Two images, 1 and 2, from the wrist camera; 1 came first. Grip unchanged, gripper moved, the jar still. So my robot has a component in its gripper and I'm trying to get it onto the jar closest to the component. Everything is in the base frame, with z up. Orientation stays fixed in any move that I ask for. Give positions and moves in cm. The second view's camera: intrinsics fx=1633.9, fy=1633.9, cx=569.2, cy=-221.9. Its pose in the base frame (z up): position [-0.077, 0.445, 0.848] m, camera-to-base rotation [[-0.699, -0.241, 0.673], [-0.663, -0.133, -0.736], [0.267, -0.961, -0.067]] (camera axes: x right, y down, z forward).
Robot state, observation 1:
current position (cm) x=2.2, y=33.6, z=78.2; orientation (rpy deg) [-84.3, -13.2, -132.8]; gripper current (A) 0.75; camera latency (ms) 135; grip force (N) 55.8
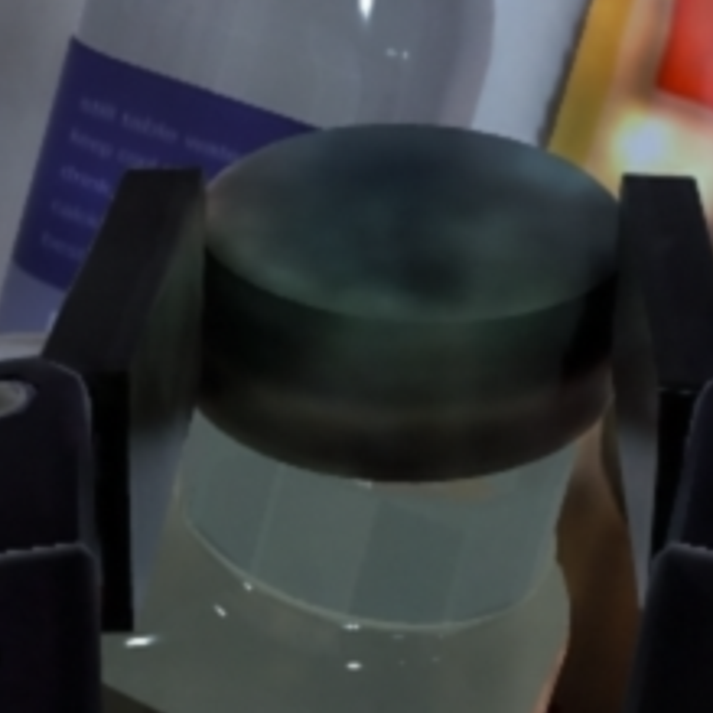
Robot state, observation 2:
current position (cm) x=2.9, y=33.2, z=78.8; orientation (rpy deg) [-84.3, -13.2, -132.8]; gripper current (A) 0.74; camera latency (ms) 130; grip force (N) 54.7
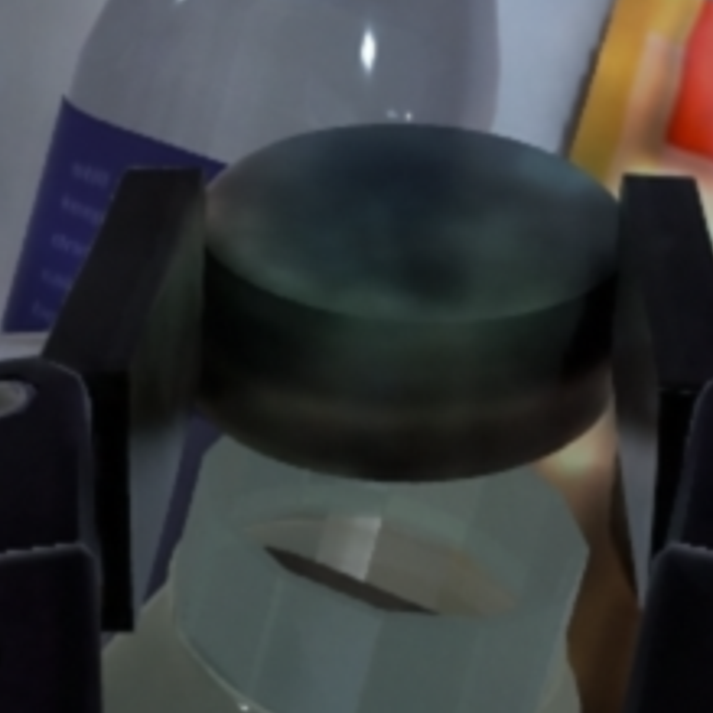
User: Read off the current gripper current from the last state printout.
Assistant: 0.74 A
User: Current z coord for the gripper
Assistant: 78.8 cm
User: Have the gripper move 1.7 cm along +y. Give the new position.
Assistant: x=2.9, y=34.9, z=78.8
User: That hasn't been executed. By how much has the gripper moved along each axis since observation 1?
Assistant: x=0.7, y=-0.4, z=0.6
